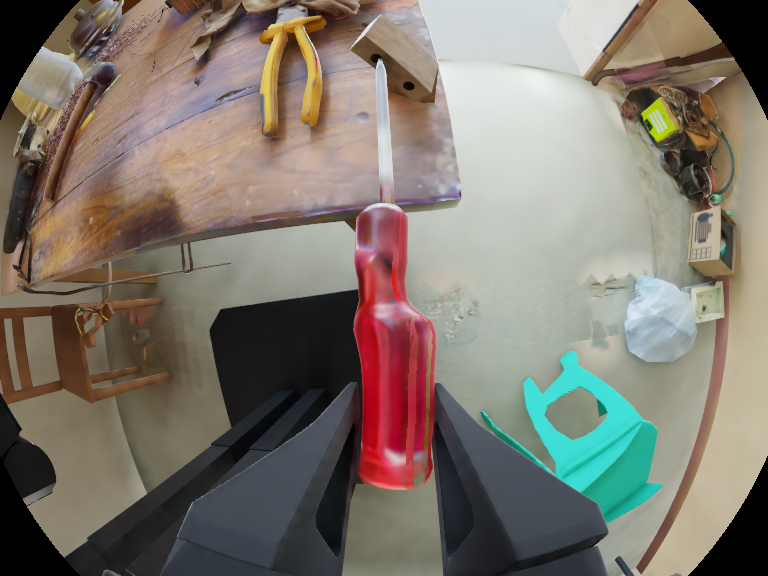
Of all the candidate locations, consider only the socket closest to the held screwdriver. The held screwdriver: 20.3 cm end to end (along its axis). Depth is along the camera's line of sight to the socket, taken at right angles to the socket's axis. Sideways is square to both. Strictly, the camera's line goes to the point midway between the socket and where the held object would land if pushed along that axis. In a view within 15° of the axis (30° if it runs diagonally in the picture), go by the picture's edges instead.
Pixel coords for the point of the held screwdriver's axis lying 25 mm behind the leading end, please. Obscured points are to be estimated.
[380, 86]
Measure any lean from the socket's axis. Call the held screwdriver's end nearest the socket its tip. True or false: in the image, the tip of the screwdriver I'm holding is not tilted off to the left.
False
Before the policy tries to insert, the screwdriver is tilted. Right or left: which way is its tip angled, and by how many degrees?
Left, 16 degrees
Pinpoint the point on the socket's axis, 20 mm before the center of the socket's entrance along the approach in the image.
[366, 75]
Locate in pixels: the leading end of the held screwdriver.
[380, 59]
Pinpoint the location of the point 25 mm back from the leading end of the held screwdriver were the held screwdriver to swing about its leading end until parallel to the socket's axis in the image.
[367, 82]
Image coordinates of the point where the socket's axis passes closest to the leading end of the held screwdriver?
[375, 60]
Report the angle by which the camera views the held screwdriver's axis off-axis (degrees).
36°
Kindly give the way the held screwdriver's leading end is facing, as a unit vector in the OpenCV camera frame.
[-0.02, -0.99, 0.15]
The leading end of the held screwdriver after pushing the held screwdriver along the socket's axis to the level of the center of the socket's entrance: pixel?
[380, 58]
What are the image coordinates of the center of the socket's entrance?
[376, 58]
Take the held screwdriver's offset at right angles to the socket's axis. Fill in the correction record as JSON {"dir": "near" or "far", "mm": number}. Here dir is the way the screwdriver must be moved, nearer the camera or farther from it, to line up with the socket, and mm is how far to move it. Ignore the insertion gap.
{"dir": "far", "mm": 1.6}
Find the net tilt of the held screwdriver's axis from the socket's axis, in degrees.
16°
